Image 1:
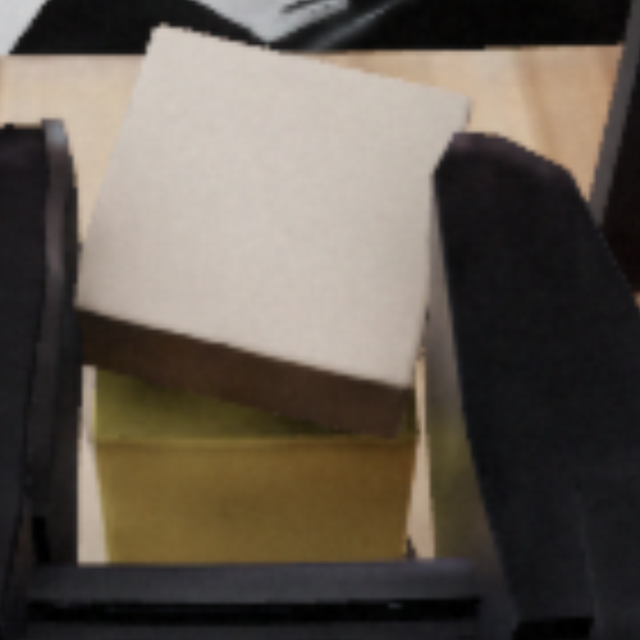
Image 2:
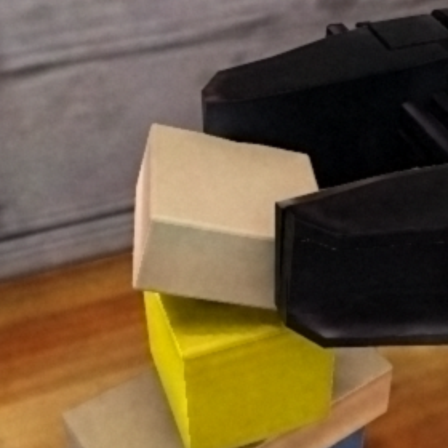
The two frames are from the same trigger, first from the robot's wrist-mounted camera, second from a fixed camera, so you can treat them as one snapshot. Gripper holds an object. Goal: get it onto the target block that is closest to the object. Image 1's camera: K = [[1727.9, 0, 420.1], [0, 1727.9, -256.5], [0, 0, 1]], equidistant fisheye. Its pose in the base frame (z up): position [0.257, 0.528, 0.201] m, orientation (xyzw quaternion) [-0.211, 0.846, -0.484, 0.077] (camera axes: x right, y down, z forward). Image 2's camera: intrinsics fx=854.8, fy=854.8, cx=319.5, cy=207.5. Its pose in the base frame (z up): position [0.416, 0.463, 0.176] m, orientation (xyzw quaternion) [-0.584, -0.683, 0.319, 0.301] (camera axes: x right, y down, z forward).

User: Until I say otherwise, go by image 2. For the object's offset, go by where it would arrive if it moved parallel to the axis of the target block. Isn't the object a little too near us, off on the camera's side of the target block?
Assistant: No
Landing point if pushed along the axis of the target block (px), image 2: [219, 273]
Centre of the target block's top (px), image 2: [234, 276]
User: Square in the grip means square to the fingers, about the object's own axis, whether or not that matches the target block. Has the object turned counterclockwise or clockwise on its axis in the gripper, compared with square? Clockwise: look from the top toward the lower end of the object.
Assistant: Clockwise
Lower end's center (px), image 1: [271, 264]
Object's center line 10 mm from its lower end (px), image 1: [274, 217]
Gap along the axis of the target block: 5.5 mm
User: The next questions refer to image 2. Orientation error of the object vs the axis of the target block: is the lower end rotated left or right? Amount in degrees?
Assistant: Left, 16.1°
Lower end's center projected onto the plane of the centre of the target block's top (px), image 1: [270, 301]
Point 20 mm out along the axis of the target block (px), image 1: [254, 172]
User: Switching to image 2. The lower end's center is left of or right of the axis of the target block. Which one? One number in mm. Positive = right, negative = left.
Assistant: -2.6
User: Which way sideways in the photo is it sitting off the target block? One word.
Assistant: left
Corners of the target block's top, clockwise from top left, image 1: [101, 211], [397, 211], [423, 435], [89, 437]
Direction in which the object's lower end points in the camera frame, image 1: [-0.10, 0.66, 0.74]
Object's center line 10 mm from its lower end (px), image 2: [232, 201]
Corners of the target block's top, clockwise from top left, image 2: [135, 243], [278, 210], [340, 311], [180, 356]
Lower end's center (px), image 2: [218, 249]
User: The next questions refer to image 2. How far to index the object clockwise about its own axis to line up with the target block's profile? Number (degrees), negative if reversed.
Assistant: -14.9
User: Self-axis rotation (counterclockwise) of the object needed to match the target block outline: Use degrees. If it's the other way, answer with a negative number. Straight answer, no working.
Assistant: 14.9
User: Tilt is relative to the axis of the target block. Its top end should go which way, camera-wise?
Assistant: Toward the camera.
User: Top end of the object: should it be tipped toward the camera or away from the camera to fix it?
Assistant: toward
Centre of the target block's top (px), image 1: [252, 319]
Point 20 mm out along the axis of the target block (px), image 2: [231, 184]
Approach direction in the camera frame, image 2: [-0.04, 0.79, 0.62]
